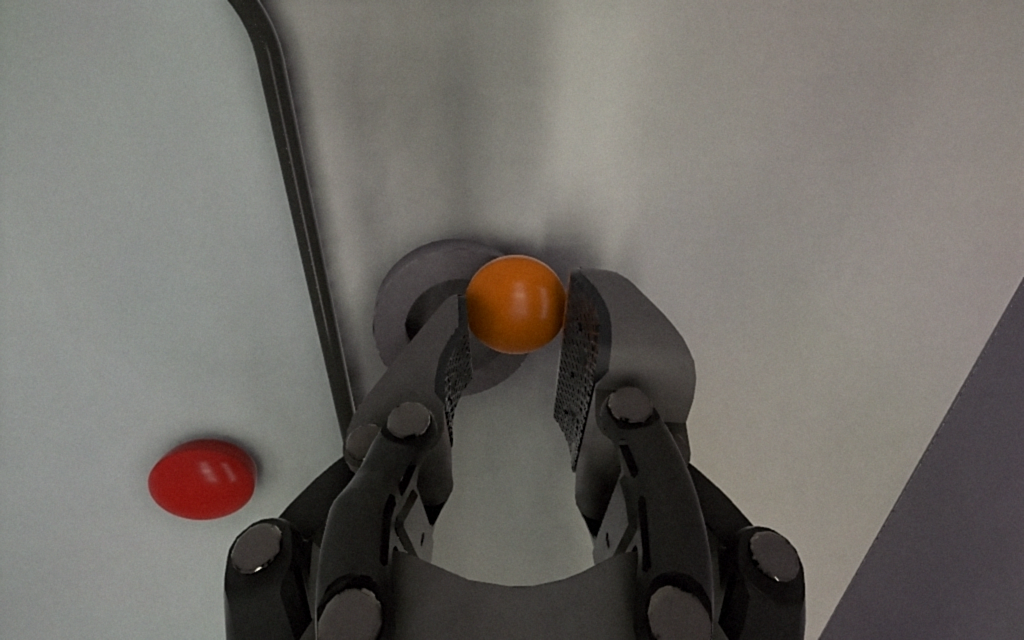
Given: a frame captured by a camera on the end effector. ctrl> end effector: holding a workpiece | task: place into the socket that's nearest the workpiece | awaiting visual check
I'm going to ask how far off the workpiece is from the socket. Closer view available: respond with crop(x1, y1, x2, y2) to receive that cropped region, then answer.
crop(340, 30, 720, 410)
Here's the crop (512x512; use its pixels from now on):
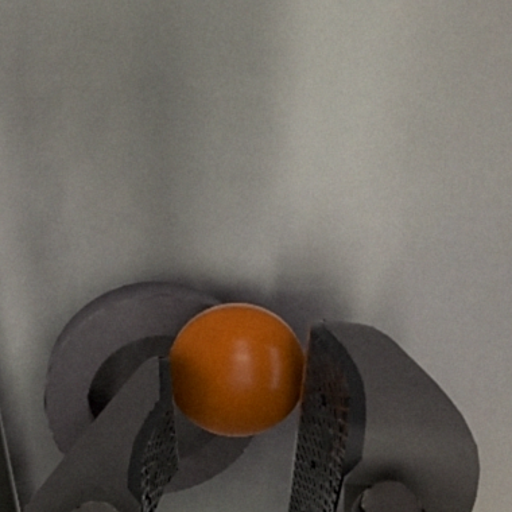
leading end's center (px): (236, 364)
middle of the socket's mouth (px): (160, 402)
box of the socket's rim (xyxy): [87, 335, 230, 463]
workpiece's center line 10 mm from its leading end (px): (236, 382)
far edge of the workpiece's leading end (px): (255, 419)
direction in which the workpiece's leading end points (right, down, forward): [0.00, -0.41, 0.91]
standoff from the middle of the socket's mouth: 6 mm
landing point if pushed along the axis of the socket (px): (230, 354)
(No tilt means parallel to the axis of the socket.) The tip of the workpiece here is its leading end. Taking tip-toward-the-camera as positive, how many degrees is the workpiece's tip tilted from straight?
-5 degrees
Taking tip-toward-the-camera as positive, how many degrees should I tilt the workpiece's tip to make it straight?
5 degrees
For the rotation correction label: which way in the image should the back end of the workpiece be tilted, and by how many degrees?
Right, 12°
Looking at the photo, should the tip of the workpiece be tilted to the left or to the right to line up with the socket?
To the left.
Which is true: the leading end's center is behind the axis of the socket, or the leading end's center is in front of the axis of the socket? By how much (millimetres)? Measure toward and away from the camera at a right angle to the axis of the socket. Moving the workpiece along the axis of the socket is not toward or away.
in front, 5 mm
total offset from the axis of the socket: 20 mm
